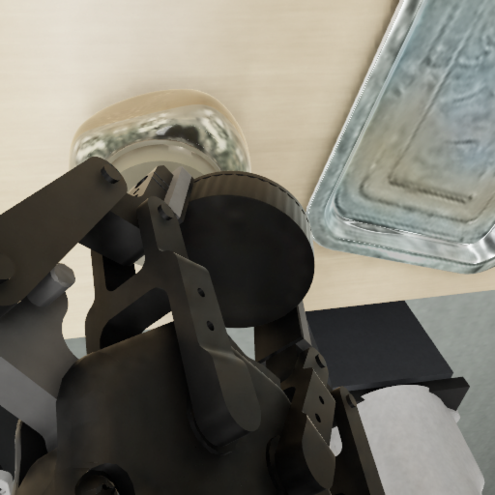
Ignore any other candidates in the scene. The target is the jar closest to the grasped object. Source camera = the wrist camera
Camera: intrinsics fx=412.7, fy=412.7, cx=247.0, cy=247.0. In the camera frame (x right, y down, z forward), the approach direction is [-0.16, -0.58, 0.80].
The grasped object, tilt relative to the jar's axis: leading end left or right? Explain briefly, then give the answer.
Leading end at (234, 241)
10 mm back along its center line: (232, 255)
If it were straight, that would be at (238, 255)
The difference has a component of 5.5 px left
At about 2.53 px/mm, that's 5.5 / 2.53 = 2.2 mm
Its back end leans asin(2.2 / 10) = 13° that way, so its leading end points right
Answer: right

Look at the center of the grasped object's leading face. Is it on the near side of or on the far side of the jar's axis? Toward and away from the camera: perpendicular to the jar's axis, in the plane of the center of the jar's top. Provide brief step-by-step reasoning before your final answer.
Leading end at (234, 241), jar at (163, 219)
Gap along the axis ≈ 18.2 mm
Pushed straight on, it lands at (229, 218)
Its miss has a component of 6.0 px to the far side
Scale that way ≈ 1.92 px/mm
Offset = 6.0 / 1.92 = 3.1 mm
Answer: far side

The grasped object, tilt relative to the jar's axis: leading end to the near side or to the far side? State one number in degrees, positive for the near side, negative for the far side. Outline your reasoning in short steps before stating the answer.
If it were straight, the grasped object would be seen about 36° from end-on
It's seen about 34° from end-on
Its back end leans 36 - 34 = 2° to the near side, so its leading end points to the far side
Answer: -2

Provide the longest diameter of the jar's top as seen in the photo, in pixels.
128 px

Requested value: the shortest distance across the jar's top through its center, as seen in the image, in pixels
107 px

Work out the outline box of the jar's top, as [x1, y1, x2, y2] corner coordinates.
[97, 161, 225, 268]

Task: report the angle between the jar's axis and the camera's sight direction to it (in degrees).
32 degrees

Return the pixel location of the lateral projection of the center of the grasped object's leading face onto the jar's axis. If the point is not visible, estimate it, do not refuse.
(163, 243)
